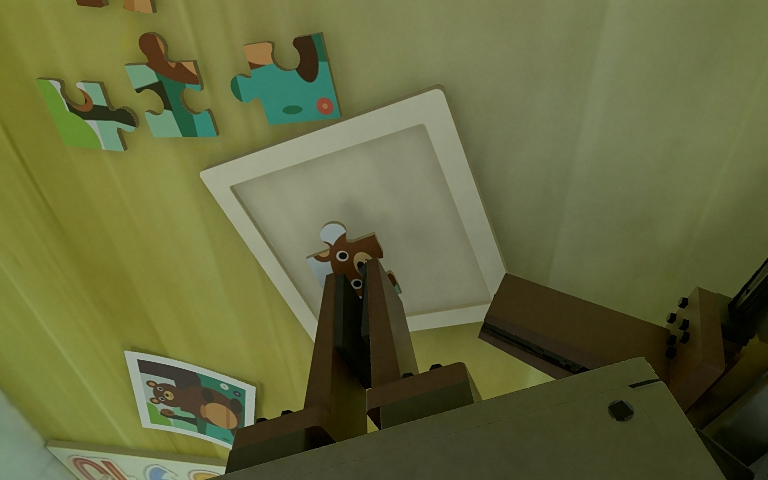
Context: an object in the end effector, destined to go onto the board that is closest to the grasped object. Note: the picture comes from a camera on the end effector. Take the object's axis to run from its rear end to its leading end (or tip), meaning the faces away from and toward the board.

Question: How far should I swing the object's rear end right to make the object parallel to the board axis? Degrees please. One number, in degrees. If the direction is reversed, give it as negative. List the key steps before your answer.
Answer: Leading end at [355, 273]
10 mm back along its center line: [353, 287]
If it were straight, that would be at [348, 290]
The difference has a component of 3.6 px right
At about 2.59 px/mm, that's 3.6 / 2.59 = 1.4 mm
Its rear end leans asin(1.4 / 10) = 8° that way, so its leading end points left
Final answer: -8
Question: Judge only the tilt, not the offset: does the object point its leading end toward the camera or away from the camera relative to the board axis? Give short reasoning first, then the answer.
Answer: Leading end at [355, 273]
10 mm back along its center line: [353, 287]
If it were straight, that would be at [348, 290]
The difference has a component of 3.9 px toward the camera
At about 1.83 px/mm, that's 3.9 / 1.83 = 2.1 mm
Its rear end leans asin(2.1 / 10) = 12° that way, so its leading end points away from the camera
Final answer: away
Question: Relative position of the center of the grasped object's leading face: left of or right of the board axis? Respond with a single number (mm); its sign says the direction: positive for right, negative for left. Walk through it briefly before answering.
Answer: Leading end at [355, 273], board at [365, 243]
Gap along the axis ≈ 19.4 mm
Pushed straight on, it lands at [366, 244]
Its miss has a component of 1.5 px right
Scale that way ≈ 2.29 px/mm
Offset = 1.5 / 2.29 = 0.7 mm
Final answer: +0.7
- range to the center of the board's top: 20.2 cm
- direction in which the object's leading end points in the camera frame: [0.00, -0.46, 0.89]
